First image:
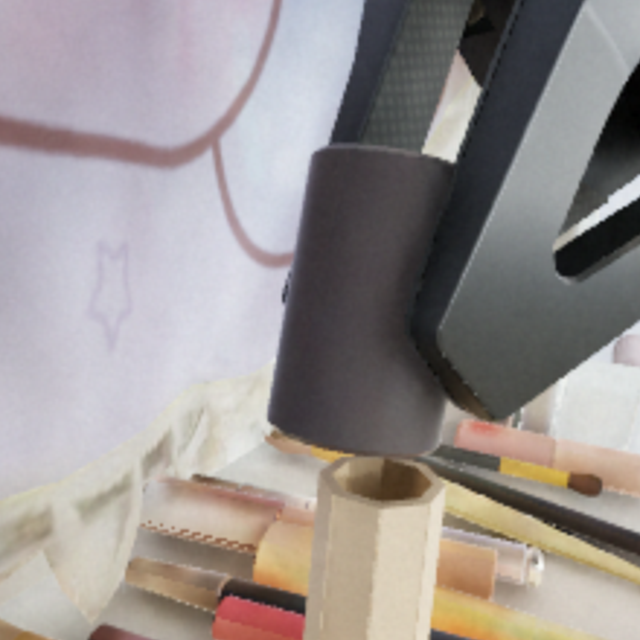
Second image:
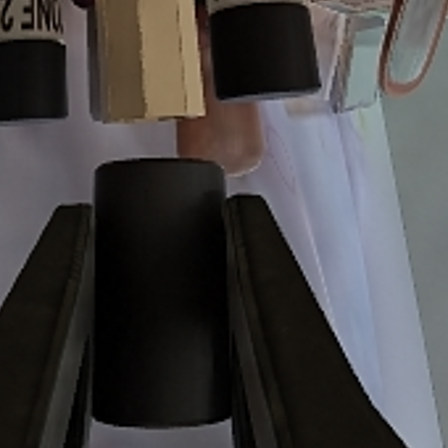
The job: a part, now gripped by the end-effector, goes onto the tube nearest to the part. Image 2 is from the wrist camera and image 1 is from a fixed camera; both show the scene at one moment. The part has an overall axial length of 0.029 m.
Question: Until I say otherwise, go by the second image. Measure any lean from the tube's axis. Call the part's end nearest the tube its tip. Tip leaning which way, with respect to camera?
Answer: Away from the camera.
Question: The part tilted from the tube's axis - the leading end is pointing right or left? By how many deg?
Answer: Right, 4°
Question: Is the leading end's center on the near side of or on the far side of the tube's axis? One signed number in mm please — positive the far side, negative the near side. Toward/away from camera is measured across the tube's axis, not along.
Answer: 5
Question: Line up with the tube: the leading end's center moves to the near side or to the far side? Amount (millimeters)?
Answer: Near side, 5 mm
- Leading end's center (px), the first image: [353, 433]
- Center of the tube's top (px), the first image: [383, 478]
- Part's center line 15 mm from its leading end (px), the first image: [376, 294]
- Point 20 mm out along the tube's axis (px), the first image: [401, 303]
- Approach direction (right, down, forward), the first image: [-0.11, 0.99, 0.10]
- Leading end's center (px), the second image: [159, 166]
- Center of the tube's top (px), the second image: [153, 119]
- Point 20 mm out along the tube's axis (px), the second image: [166, 281]
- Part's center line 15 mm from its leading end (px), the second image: [161, 286]
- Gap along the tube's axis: 6 mm
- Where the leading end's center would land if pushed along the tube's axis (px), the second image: [156, 121]
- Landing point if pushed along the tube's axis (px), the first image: [347, 488]
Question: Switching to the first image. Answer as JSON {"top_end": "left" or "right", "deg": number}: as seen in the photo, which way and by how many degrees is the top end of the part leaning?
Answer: {"top_end": "right", "deg": 3}
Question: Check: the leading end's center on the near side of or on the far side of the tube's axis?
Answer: Near side
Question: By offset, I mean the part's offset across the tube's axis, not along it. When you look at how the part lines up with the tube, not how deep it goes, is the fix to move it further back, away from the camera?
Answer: Yes
